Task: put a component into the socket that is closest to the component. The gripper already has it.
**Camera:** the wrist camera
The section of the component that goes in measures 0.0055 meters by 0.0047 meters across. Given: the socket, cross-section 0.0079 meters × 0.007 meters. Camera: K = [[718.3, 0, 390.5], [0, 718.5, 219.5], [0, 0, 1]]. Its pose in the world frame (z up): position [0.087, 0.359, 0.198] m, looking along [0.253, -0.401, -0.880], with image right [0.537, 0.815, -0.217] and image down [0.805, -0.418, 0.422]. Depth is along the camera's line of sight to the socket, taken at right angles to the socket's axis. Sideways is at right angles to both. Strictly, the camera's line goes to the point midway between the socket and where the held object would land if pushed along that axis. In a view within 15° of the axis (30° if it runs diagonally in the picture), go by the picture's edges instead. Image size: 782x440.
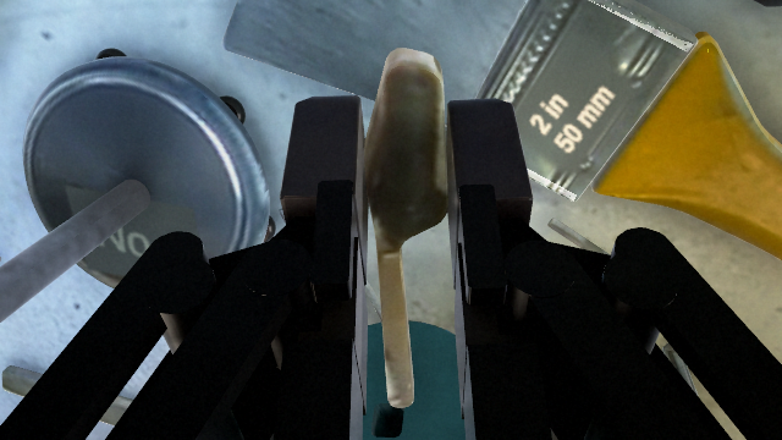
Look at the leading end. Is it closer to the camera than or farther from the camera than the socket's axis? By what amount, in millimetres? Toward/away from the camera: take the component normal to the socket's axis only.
12.4 mm closer
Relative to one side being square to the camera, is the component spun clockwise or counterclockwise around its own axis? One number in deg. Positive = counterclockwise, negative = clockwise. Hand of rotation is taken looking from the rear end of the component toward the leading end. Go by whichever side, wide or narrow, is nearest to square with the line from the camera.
-3
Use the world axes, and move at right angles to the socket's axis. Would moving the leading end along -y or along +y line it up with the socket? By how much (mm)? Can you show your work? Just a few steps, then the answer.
Move right ≈ -4.6 mm, along [0.10, 0.86, -0.50]
Move farther from the camera ≈ 12.4 mm, along [-0.59, -0.36, -0.73]
y: -4.6 × 0.86 + 12.4 × -0.36 = -8.4 mm
So: 8.4 mm -y
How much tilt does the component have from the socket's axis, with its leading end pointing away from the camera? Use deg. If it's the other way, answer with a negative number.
-8
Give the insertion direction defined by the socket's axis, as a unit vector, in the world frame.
[0.80, -0.37, -0.47]
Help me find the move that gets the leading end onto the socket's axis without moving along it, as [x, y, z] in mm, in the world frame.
[-7.8, -8.3, -6.7]
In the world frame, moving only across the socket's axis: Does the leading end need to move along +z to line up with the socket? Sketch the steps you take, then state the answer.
Move right ≈ -4.6 mm, along [0.10, 0.86, -0.50]
Move farther from the camera ≈ 12.4 mm, along [-0.59, -0.36, -0.73]
z: -4.6 × -0.5 + 12.4 × -0.73 = -6.8 mm
So: No
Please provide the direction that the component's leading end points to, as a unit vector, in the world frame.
[0.82, -0.53, -0.22]
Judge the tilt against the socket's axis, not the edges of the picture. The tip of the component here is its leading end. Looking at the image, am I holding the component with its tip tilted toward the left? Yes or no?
Yes
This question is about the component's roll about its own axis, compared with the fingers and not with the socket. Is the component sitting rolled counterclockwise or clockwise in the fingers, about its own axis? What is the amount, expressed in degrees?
0 degrees
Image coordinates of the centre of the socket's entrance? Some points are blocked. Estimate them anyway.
(387, 420)
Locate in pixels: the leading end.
(401, 397)
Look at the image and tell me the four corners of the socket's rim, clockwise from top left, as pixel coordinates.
(374, 403), (404, 403), (400, 438), (370, 436)
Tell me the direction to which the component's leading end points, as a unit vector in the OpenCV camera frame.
[0.06, 0.79, 0.62]
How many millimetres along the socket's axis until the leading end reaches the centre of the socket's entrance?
30.2 mm
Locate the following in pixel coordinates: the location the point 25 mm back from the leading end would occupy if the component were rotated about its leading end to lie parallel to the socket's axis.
(365, 330)
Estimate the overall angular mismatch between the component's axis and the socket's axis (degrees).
17
